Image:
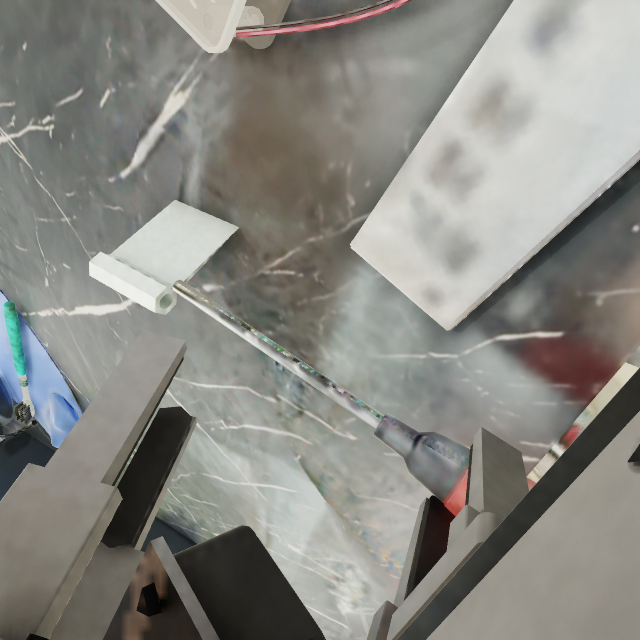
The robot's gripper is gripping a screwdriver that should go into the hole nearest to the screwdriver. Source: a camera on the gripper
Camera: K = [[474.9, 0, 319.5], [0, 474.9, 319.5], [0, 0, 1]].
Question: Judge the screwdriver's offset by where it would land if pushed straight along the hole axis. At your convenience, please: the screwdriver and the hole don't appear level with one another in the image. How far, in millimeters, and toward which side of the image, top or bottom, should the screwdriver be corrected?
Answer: Toward the bottom, 7.9 mm

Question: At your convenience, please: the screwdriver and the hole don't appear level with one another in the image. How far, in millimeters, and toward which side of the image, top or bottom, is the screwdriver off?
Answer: Toward the top, 7.9 mm

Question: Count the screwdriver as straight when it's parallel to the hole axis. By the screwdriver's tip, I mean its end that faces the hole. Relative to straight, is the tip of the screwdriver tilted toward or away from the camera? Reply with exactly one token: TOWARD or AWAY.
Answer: TOWARD

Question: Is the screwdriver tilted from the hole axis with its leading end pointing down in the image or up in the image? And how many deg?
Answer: up, 6 degrees
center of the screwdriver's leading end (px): (176, 284)
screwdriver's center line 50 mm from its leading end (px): (271, 350)
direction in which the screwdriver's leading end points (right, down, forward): [-0.79, -0.51, 0.33]
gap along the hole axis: 2.0 mm
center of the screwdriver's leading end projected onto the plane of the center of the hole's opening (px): (173, 282)
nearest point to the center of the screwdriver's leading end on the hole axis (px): (169, 303)
